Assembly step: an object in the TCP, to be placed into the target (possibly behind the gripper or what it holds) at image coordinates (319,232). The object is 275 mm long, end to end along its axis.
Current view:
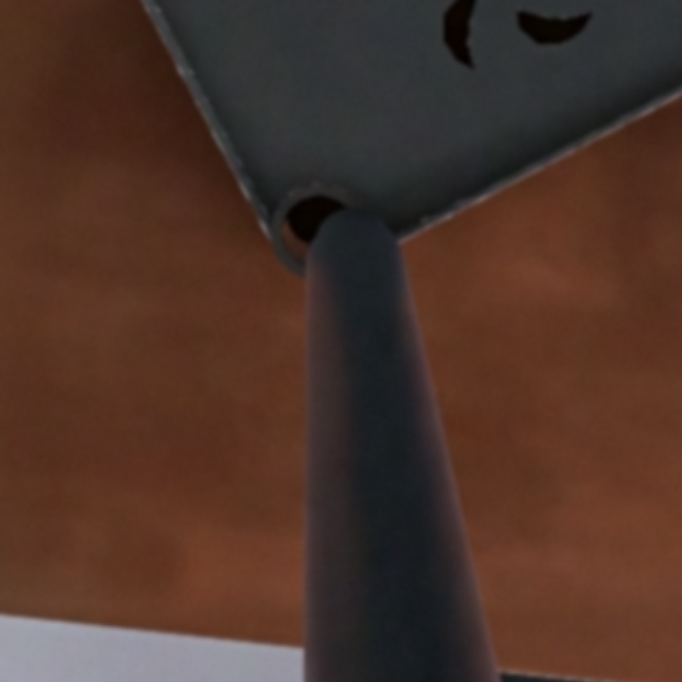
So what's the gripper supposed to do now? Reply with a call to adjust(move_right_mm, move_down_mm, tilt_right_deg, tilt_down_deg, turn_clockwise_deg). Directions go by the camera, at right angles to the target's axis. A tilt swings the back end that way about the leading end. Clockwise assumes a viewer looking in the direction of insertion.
adjust(-5.7, -1.8, 0, -7, 0)
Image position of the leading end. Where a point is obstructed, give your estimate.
(352, 243)
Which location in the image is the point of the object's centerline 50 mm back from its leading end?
(360, 311)
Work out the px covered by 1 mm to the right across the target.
5.9
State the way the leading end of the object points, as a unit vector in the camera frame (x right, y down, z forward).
[-0.05, -0.24, 0.97]
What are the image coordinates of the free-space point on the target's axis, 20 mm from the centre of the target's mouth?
(319, 240)
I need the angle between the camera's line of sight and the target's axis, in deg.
4 degrees
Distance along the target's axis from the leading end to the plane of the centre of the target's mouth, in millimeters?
Can't tell exactly when looking along the axis: probably 0 to 16 mm. A side view would help.
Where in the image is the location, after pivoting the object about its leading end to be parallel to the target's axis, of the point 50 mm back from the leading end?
(359, 269)
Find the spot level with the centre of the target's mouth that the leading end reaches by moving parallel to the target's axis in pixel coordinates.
(352, 243)
